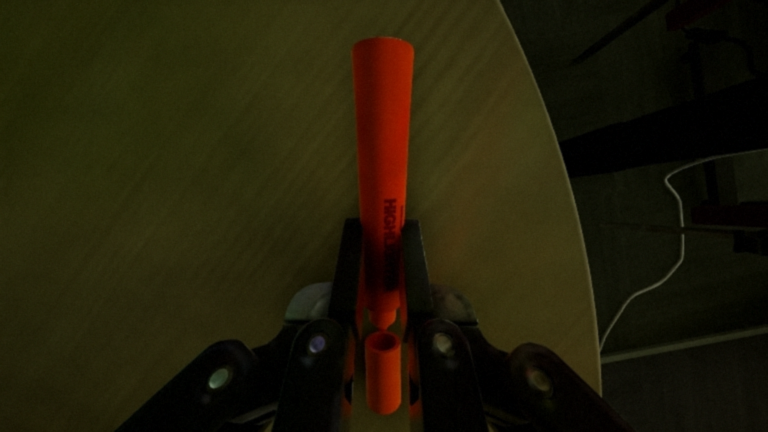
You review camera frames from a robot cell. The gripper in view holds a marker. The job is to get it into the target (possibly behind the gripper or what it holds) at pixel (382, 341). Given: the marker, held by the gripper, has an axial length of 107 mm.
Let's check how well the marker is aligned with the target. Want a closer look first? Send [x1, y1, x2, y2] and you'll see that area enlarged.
[330, 250, 440, 360]
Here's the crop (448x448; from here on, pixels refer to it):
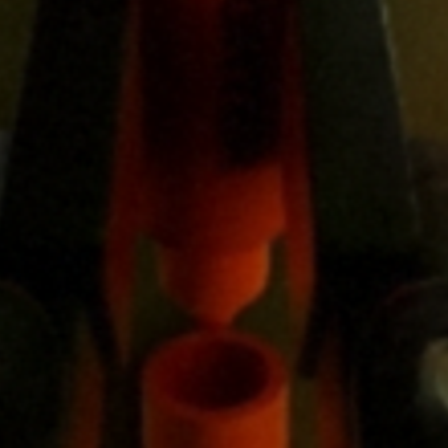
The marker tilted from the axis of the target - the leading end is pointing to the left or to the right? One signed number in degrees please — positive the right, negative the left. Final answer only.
-1
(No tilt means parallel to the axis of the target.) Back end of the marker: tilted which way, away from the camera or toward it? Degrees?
Toward the camera, 15°
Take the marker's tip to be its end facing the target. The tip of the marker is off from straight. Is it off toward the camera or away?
away
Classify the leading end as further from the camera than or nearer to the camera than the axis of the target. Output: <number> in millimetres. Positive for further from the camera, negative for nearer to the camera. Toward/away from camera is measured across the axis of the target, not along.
0
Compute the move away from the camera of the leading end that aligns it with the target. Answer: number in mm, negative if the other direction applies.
0
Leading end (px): (212,335)
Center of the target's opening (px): (214,372)
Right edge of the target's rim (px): (270,370)
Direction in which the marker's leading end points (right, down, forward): [0.00, 0.95, 0.32]
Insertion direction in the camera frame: [0.02, 1.00, 0.07]
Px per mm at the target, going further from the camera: 5.7
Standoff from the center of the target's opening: 4 mm
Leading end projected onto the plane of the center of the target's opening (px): (213,370)
